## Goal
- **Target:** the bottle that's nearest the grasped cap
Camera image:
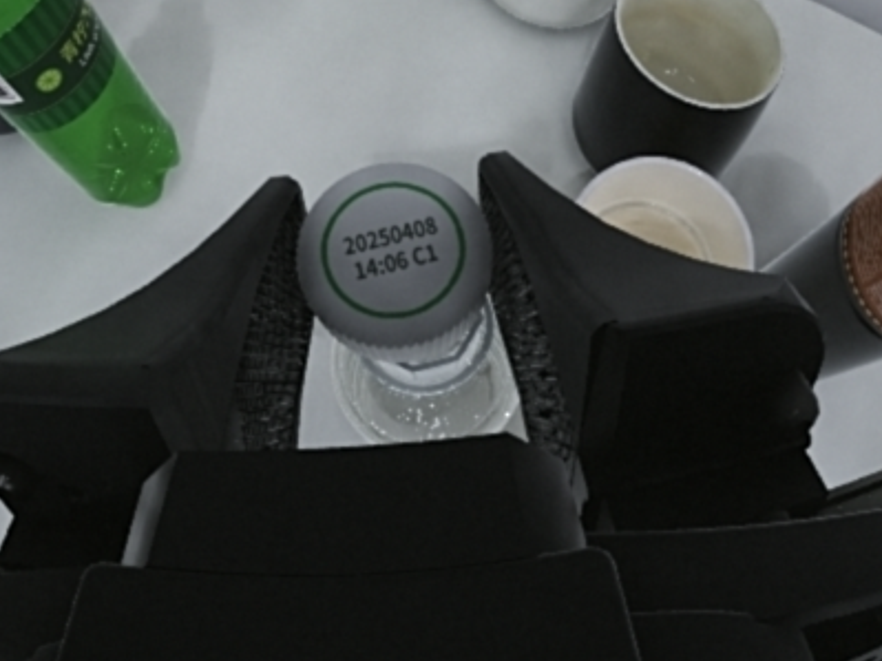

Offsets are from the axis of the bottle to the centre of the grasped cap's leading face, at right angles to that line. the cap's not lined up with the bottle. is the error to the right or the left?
to the left
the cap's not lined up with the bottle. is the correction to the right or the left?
to the right
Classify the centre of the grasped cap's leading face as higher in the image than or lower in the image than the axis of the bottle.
higher
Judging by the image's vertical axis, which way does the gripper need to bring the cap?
Down
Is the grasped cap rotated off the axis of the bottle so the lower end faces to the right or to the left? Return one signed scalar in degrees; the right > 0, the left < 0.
0
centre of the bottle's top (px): [421, 310]
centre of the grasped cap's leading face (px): [398, 274]
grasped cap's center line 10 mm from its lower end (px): [394, 256]
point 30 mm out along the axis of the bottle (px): [415, 266]
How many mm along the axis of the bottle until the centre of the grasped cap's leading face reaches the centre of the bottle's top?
Hard to tell when looking along the axis: about 18 to 32 mm. A look from the side would settle it.
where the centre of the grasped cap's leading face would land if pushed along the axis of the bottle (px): [405, 305]
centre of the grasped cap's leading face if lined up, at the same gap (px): [417, 280]
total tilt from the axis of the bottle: 0 degrees
